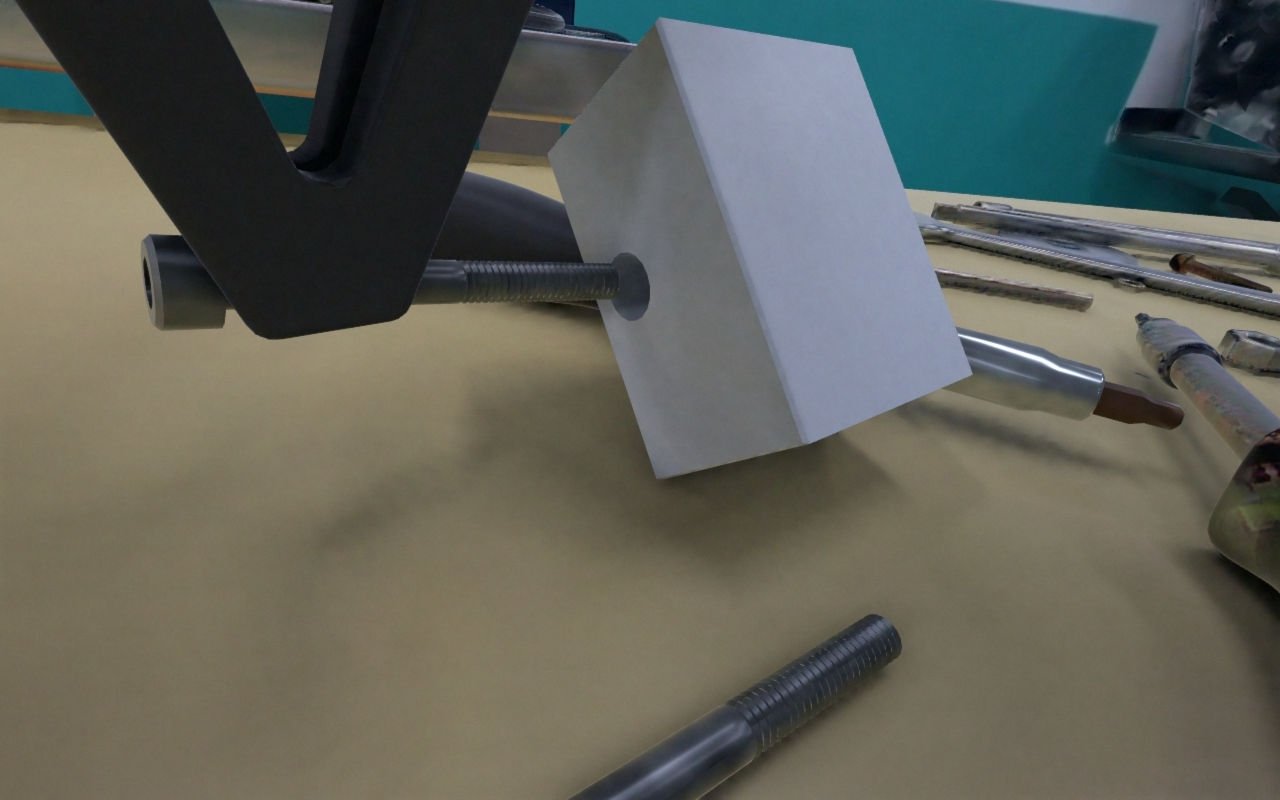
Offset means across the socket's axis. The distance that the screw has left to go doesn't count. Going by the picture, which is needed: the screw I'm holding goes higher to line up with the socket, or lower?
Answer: lower
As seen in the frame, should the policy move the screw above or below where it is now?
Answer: Below
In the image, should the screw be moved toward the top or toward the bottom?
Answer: Bottom
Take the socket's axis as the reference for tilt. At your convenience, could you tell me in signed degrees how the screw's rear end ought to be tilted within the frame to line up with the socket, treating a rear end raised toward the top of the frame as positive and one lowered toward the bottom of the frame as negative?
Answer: -6.1°
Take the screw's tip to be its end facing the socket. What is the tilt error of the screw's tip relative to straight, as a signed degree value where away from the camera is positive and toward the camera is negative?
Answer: +3.0°
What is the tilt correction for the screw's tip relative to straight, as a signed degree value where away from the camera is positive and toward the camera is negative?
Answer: -3.0°
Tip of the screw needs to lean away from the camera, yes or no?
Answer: No
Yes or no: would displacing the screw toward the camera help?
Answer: Yes
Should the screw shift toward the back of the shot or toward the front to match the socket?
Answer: Toward the front
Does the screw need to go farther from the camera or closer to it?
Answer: Closer to the camera, by 2.0 mm.
